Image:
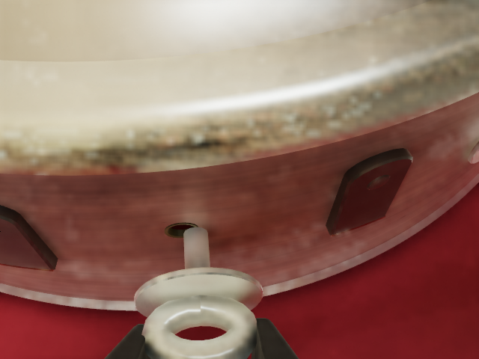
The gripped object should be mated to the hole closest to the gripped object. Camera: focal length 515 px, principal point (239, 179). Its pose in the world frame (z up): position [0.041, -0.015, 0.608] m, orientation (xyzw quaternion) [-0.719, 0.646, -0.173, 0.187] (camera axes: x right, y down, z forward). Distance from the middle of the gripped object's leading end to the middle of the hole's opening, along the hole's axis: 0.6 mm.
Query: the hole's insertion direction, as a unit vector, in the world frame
[0.98, 0.21, 0.00]

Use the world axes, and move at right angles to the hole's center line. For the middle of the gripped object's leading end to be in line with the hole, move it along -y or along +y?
+y

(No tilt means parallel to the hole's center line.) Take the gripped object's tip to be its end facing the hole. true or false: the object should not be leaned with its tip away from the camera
true

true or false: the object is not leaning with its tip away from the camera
false

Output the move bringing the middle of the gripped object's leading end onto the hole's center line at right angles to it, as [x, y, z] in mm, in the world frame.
[-0.7, 3.0, 0.5]

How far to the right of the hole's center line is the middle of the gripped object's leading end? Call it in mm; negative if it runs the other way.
3.1

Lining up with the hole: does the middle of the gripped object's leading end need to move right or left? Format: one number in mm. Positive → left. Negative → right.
3.1

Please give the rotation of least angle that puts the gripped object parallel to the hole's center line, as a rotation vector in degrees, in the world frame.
[1, -6, 1]

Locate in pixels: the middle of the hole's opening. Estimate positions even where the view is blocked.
(181, 231)

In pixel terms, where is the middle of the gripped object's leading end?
(195, 233)

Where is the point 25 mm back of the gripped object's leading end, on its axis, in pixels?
(201, 340)

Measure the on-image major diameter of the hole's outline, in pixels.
27 px

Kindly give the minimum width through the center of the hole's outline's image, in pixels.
11 px

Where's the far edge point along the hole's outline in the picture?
(182, 236)

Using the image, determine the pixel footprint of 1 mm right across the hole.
4.4

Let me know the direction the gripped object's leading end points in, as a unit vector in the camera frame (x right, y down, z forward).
[-0.10, -0.81, 0.58]

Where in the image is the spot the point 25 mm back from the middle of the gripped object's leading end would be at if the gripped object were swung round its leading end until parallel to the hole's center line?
(203, 344)

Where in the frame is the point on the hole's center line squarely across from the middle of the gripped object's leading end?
(182, 233)

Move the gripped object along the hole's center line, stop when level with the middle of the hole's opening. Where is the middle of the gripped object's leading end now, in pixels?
(195, 230)
